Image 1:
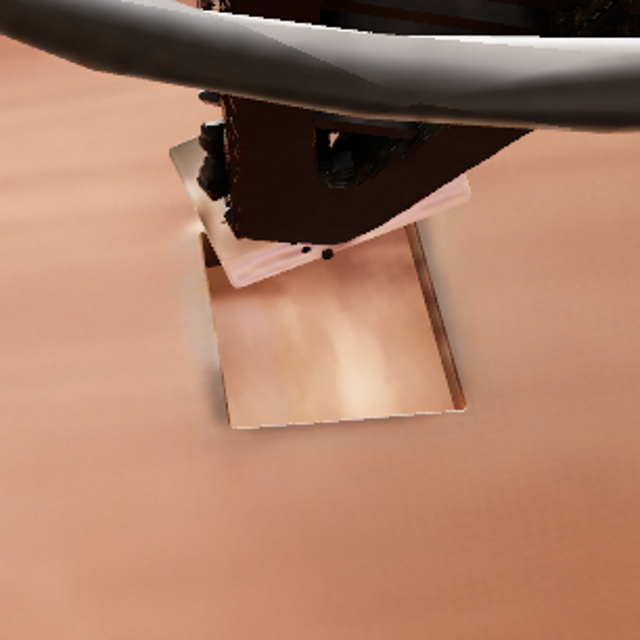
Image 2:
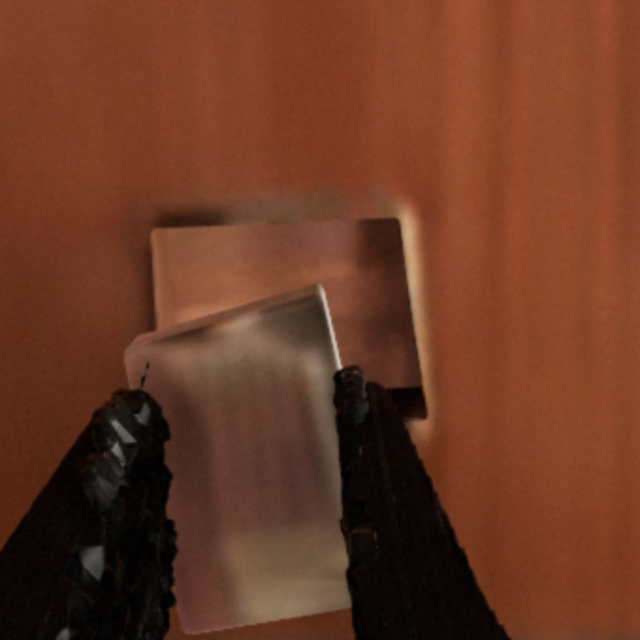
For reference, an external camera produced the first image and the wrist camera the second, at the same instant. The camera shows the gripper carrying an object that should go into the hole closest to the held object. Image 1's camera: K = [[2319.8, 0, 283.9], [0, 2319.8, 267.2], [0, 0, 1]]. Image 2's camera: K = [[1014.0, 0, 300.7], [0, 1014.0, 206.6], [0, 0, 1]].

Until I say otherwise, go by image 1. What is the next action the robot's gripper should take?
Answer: Tilt the object's tail end 12° right, pivoting on its leading end. Then slide it straight in.
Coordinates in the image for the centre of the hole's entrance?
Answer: (323, 313)
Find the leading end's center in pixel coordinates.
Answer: (325, 188)
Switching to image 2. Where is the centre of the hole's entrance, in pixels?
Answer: (281, 327)
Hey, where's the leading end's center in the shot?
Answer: (255, 450)
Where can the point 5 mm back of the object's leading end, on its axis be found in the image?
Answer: (251, 468)
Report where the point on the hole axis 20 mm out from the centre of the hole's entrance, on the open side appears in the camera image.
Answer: (265, 404)
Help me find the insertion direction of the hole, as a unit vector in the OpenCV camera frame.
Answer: [0.07, -0.34, 0.94]
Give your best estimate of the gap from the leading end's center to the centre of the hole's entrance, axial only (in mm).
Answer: 28
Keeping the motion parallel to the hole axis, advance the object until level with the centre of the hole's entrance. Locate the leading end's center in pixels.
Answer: (279, 332)
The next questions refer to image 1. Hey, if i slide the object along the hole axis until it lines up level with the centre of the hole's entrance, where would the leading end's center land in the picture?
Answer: (329, 314)
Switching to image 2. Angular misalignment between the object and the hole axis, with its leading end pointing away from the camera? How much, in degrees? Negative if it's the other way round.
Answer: 12
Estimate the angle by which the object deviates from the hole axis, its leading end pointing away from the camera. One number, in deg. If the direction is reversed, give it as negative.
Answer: 12
